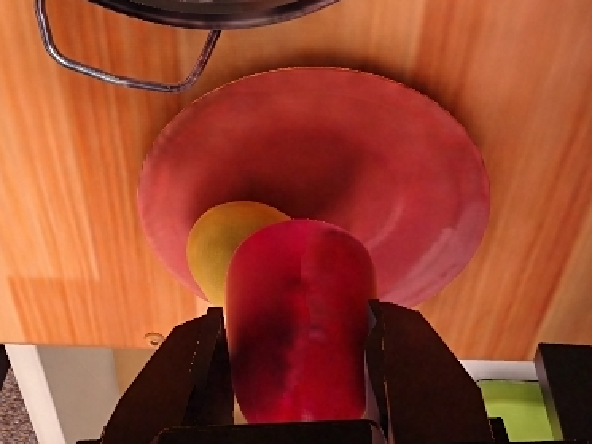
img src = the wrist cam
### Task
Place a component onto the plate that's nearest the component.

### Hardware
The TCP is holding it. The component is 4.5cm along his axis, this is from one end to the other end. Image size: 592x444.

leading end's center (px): x=305, y=277
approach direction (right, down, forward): [-0.01, -0.65, 0.76]
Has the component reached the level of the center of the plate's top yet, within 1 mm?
no
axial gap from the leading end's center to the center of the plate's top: 28.1 mm
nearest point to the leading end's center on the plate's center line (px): x=313, y=289
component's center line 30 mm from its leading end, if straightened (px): x=303, y=381
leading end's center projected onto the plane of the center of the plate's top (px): x=307, y=200
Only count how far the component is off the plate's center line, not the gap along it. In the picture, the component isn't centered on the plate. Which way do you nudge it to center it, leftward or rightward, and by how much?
Rightward, 2.2 mm
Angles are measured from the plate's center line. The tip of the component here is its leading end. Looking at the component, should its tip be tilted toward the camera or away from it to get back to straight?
toward
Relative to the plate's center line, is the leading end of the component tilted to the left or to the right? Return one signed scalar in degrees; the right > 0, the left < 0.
-1.2
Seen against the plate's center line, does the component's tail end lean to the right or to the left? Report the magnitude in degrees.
right, 1.2°
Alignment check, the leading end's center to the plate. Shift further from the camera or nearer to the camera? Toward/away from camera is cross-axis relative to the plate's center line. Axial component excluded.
further
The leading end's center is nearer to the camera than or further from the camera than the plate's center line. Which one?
nearer
